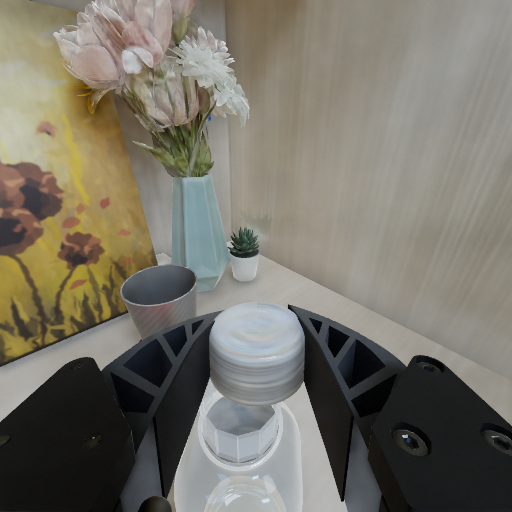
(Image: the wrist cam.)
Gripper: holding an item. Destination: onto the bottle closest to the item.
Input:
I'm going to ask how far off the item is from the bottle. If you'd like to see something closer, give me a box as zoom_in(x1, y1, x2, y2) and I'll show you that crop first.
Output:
zoom_in(150, 290, 350, 490)
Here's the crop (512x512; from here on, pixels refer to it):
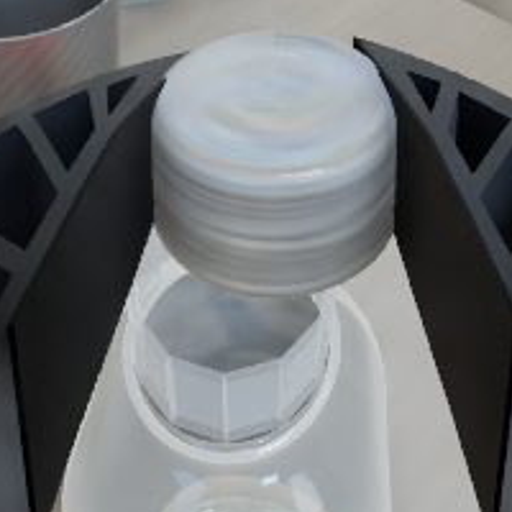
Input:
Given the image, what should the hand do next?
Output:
Tilt the item's top 9 deg to the near side, pivoting on its bottom. Move the item 0.0073 m left and 0.0064 m to the near side. Then guide it straight on.
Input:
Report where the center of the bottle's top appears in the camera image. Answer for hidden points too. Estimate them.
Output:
[231, 265]
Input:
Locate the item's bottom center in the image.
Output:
[275, 192]
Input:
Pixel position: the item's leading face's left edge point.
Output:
[152, 195]
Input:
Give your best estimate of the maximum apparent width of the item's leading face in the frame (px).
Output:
247
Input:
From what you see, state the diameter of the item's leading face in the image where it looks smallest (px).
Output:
185
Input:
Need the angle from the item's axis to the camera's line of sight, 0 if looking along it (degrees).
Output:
47
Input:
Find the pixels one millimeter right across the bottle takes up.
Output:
6.0
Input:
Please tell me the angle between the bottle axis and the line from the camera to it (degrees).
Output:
33
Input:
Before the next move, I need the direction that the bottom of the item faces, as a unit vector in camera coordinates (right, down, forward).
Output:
[0.01, 0.94, 0.33]
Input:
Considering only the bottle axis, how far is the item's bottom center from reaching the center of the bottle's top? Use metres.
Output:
0.0098 m
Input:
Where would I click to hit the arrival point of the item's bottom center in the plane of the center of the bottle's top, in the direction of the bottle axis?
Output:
[274, 230]
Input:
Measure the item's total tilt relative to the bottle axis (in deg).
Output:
9
